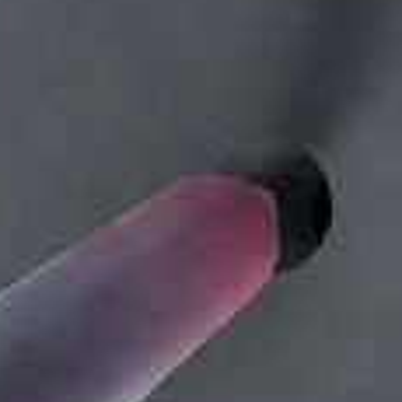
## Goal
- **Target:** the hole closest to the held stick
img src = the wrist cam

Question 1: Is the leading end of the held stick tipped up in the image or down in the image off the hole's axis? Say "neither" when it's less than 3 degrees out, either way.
up

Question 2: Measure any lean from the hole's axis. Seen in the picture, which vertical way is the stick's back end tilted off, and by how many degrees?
Down, 10°

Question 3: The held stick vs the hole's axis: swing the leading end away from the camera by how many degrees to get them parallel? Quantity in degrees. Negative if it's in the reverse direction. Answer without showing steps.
-9

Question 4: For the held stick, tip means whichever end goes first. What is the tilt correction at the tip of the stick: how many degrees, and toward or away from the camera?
9° toward the camera

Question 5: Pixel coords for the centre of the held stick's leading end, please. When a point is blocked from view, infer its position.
(262,202)

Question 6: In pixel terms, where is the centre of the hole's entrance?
(267,207)

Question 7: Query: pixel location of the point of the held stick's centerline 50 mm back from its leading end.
(66,352)

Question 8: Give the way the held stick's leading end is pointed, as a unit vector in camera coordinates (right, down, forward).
[0.19, -0.14, 0.97]

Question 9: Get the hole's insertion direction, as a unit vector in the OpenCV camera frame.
[0.33, 0.04, 0.94]

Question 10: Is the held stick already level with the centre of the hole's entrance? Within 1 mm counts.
yes

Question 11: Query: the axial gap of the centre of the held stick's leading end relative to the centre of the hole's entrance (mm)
0.6 mm

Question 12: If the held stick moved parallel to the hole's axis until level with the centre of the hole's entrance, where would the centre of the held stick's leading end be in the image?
(265,202)
